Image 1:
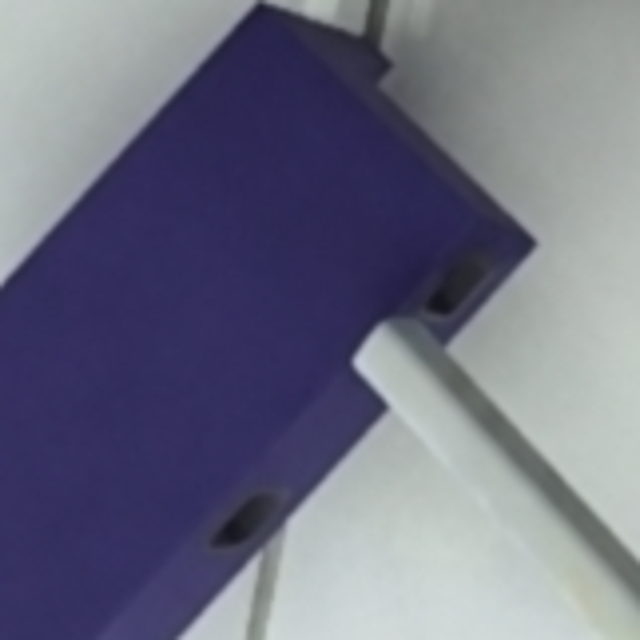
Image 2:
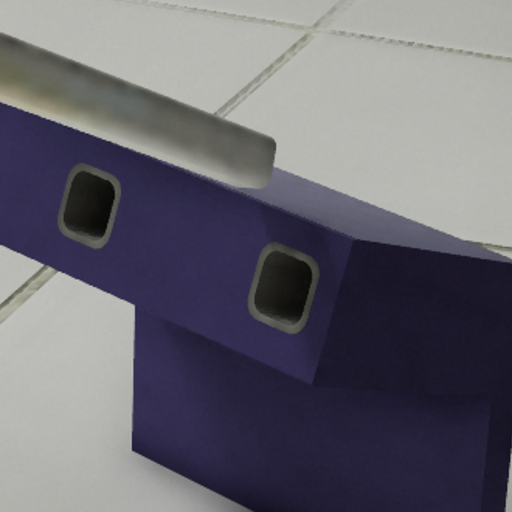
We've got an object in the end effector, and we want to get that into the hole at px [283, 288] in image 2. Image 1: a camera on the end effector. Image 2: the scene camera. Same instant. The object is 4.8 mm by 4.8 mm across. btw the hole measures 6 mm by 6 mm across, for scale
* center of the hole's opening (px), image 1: [459, 287]
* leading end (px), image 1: [387, 342]
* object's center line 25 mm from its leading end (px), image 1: [603, 580]
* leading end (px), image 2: [252, 161]
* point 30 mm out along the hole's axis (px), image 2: [18, 257]
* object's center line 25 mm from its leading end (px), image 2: [43, 83]
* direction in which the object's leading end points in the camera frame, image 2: [0.44, 0.12, 0.89]
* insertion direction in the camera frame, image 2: [0.48, 0.01, 0.88]
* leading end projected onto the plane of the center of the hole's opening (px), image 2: [273, 165]
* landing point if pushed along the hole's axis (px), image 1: [363, 318]
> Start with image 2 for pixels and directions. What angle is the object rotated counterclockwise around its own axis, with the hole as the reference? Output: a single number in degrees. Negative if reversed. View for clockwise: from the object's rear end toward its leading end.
13
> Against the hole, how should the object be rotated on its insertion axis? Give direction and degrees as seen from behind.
Clockwise 13°
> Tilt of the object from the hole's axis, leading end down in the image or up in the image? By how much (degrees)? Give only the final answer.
down, 7 deg
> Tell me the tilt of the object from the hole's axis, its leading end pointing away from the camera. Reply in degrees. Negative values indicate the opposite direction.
1
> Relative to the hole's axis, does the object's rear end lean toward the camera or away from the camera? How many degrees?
toward, 1 deg
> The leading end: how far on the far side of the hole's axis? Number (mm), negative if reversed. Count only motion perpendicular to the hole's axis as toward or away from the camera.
3
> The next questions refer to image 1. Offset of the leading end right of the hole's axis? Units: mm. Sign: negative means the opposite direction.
-7
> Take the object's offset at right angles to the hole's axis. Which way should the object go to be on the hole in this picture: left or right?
right
